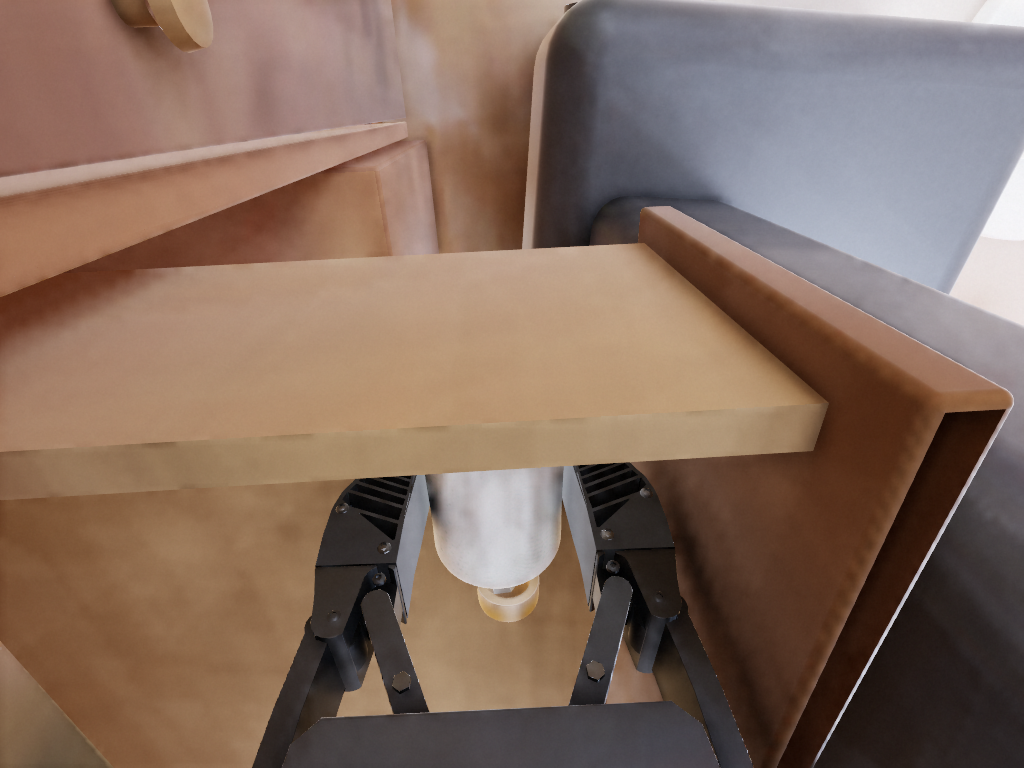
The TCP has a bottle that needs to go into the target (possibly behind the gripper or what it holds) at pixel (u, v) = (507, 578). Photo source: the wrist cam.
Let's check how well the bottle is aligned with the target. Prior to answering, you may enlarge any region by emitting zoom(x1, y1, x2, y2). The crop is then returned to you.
zoom(390, 460, 570, 640)
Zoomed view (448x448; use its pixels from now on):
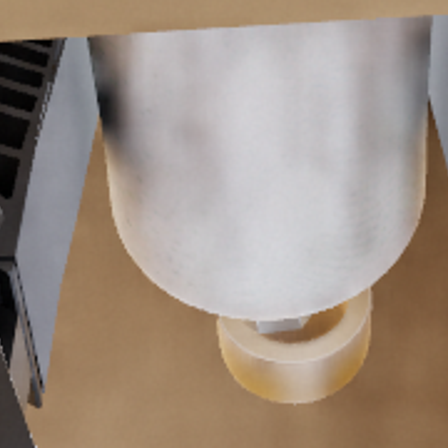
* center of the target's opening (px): (292, 294)
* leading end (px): (274, 289)
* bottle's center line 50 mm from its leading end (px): (262, 67)
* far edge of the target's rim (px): (290, 248)
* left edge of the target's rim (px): (235, 298)
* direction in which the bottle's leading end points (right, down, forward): [0.02, 0.87, 0.50]
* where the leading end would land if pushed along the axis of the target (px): (274, 294)
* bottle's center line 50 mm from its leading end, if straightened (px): (261, 65)
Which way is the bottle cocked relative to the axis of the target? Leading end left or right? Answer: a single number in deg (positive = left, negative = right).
0
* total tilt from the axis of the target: 0°
